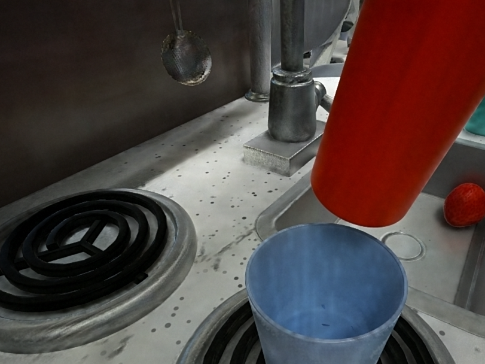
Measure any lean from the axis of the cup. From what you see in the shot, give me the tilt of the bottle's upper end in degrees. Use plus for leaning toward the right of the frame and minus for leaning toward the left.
13°
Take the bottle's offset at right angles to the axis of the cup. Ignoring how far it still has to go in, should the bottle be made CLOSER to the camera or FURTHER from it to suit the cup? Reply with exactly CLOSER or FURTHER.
CLOSER
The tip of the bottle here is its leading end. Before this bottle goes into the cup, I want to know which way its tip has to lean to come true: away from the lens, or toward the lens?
Toward the lens
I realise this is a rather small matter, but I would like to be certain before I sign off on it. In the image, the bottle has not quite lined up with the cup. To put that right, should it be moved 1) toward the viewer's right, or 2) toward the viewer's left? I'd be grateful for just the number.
2
